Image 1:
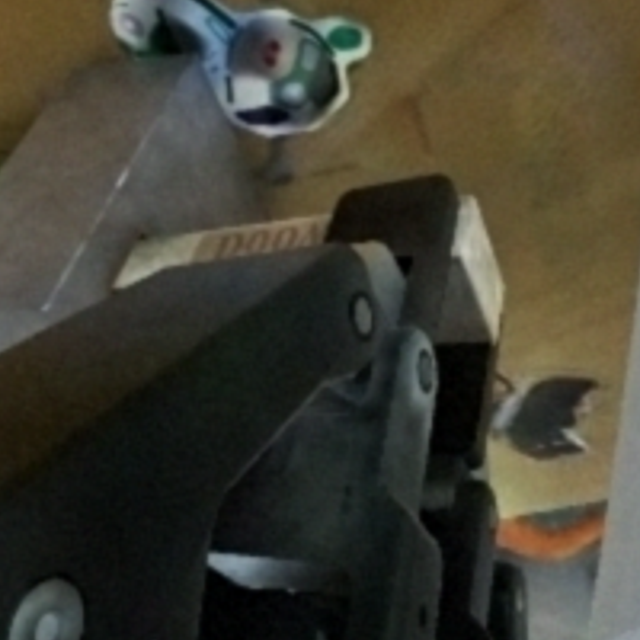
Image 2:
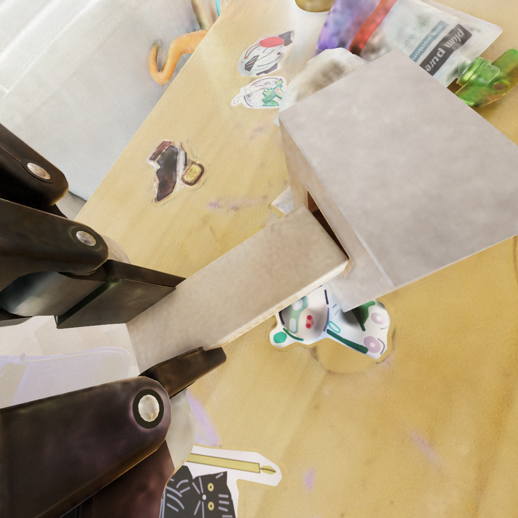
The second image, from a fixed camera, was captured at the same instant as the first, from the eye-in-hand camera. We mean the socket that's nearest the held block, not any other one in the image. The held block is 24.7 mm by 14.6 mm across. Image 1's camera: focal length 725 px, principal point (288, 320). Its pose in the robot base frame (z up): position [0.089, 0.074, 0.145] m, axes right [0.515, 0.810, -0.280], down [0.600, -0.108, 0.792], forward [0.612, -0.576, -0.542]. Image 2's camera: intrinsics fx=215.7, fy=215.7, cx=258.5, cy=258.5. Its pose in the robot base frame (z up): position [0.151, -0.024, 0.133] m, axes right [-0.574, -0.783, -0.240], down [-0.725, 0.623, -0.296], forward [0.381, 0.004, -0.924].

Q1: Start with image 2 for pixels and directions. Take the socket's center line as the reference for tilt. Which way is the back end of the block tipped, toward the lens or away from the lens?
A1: Toward the lens
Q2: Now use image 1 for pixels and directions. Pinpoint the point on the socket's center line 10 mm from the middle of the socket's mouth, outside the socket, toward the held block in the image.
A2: (191, 301)
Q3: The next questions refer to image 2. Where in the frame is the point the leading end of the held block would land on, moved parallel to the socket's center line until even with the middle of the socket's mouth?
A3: (328, 235)
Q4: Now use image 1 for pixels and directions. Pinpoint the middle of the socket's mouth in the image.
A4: (154, 300)
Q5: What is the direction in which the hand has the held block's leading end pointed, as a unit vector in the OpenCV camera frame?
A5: [-0.87, 0.05, 0.50]
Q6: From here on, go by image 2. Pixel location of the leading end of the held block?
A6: (324, 237)
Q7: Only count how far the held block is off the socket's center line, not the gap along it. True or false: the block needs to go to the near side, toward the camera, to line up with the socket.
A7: False
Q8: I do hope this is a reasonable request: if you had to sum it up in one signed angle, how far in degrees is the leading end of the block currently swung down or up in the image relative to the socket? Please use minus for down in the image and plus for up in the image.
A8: +7.1°
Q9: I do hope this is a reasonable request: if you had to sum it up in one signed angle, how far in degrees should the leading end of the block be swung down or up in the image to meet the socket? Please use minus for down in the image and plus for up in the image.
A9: -7.1°
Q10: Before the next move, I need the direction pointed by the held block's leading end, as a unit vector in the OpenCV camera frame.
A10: [0.84, -0.54, -0.06]
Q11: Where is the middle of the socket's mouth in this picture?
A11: (325, 232)
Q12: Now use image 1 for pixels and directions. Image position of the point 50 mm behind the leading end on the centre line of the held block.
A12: (353, 283)
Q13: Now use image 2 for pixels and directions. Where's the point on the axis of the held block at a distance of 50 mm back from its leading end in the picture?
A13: (205, 313)
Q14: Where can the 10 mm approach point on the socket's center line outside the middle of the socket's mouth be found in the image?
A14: (299, 244)
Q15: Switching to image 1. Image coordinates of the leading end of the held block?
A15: (154, 300)
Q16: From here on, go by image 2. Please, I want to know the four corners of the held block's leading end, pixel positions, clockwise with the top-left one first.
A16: (303, 201), (350, 260), (344, 271), (305, 220)
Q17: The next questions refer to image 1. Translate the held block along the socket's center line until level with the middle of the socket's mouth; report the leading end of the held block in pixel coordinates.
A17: (148, 299)
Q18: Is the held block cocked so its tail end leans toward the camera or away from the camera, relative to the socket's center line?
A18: toward
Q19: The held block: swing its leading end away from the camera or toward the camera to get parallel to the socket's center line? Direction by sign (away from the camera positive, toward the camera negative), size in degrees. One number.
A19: -5.3
